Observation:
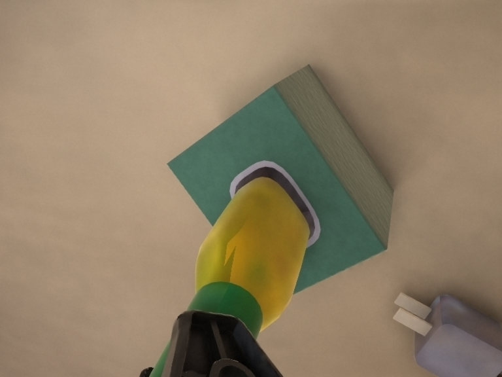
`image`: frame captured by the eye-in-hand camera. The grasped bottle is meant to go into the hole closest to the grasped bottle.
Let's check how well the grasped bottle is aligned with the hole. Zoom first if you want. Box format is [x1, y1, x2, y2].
[150, 80, 390, 320]
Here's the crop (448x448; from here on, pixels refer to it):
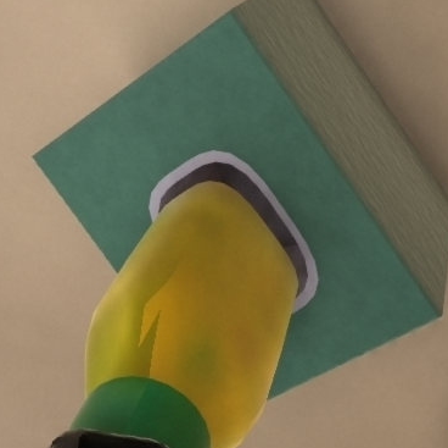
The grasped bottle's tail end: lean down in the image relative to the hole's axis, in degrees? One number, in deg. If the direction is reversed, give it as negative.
2
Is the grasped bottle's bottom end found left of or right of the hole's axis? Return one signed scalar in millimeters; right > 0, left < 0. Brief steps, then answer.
Leading end at (229, 250), hole at (232, 243)
Gap along the axis ≈ 4.3 mm
Pushed straight in, it lands at (235, 241)
Its miss has a component of 2.9 px right
Scale that way ≈ 5.09 px/mm
Offset = 2.9 / 5.09 = 0.6 mm
Answer: 0.6
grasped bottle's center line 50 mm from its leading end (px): (158, 408)
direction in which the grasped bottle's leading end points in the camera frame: [0.24, -0.39, 0.89]
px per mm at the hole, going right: 5.1
